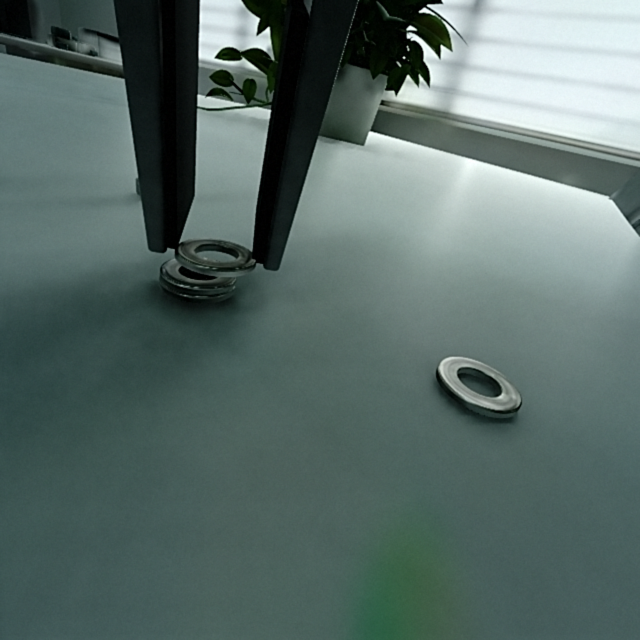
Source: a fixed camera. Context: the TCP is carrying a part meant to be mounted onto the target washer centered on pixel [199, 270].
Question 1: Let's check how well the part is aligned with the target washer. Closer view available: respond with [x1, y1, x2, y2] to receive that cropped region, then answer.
[130, 210, 300, 380]
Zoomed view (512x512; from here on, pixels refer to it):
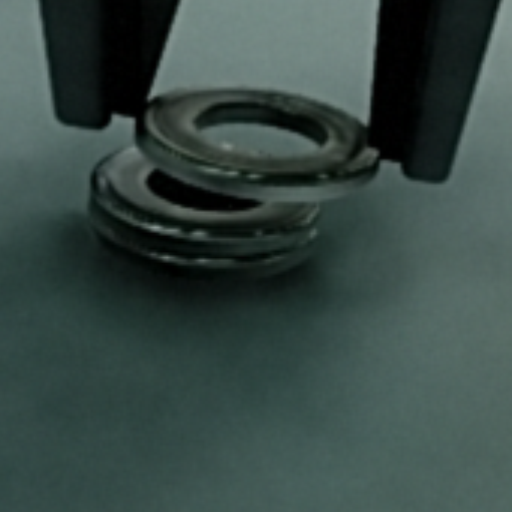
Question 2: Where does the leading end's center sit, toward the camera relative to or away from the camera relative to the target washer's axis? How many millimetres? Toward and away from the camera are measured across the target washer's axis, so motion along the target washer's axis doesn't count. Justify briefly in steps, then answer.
Leading end at [260, 149], target washer at [210, 183]
Gap along the axis ≈ 5.8 mm
Pushed straight on, it lands at [254, 212]
Its miss has a component of 24.6 px toward the camera
Scale that way ≈ 4.92 px/mm
Offset = 24.6 / 4.92 = 5.0 mm
So: Toward, 5.0 mm
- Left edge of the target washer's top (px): [89, 169]
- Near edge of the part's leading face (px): [258, 201]
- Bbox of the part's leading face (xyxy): [133, 103, 378, 202]
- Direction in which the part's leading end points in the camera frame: [-0.22, 0.84, 0.49]
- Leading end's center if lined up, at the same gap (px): [214, 121]
